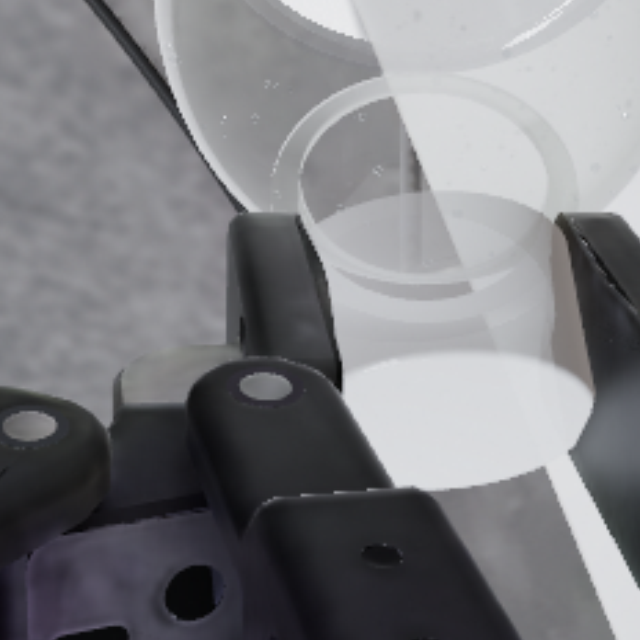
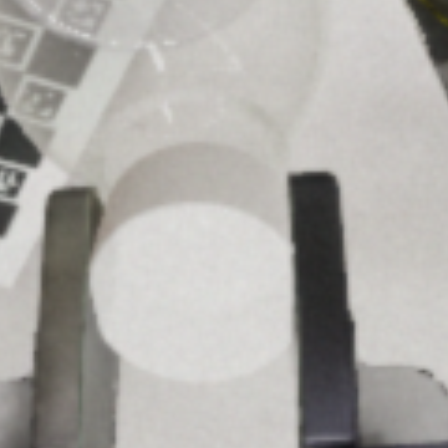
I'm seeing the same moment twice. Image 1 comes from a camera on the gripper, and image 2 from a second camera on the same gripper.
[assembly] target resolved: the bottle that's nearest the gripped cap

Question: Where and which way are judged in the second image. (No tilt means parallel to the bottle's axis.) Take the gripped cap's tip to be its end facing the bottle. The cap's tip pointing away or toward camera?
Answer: away
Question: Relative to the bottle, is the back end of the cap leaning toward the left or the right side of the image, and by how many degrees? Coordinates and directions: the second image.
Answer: Toward the left side, 8 degrees
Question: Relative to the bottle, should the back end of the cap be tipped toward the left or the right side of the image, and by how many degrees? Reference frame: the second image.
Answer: Toward the right side, 8 degrees
